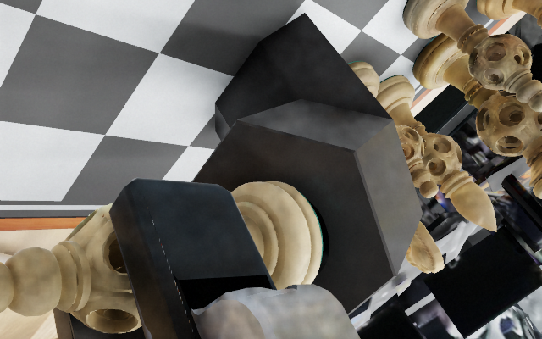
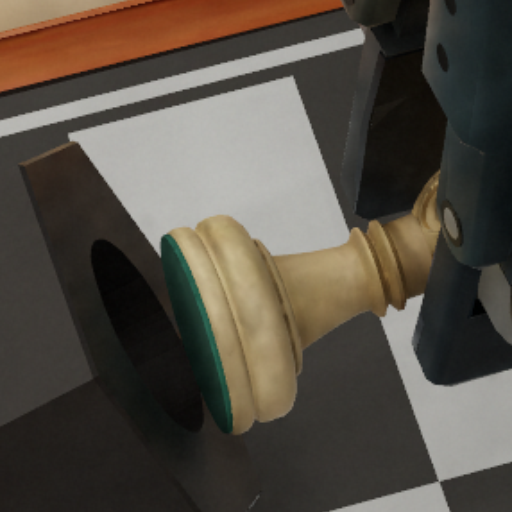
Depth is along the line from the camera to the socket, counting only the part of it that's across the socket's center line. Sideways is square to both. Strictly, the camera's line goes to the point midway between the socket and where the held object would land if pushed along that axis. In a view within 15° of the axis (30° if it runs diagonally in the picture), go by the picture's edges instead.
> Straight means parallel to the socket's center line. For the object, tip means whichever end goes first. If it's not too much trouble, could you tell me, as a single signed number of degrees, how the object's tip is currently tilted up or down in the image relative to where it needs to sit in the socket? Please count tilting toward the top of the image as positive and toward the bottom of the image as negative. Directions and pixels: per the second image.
+8.2°

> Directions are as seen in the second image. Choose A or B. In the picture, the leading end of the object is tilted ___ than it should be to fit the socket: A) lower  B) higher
B

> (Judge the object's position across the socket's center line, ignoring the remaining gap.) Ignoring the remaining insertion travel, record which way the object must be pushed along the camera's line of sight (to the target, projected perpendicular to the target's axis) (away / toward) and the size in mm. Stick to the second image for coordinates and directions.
Away, 2.8 mm

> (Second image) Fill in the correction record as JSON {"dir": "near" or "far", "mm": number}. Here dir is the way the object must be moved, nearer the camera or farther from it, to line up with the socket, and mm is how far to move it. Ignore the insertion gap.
{"dir": "far", "mm": 2.8}

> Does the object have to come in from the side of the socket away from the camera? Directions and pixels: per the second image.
No

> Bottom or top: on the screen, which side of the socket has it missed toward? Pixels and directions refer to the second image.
bottom

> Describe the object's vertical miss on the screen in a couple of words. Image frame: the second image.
Too far down

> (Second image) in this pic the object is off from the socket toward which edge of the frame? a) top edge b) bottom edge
b

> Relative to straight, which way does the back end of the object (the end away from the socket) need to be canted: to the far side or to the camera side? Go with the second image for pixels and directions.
Camera side

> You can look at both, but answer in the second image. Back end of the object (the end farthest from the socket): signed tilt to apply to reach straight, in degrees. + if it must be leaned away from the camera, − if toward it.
-19.8°
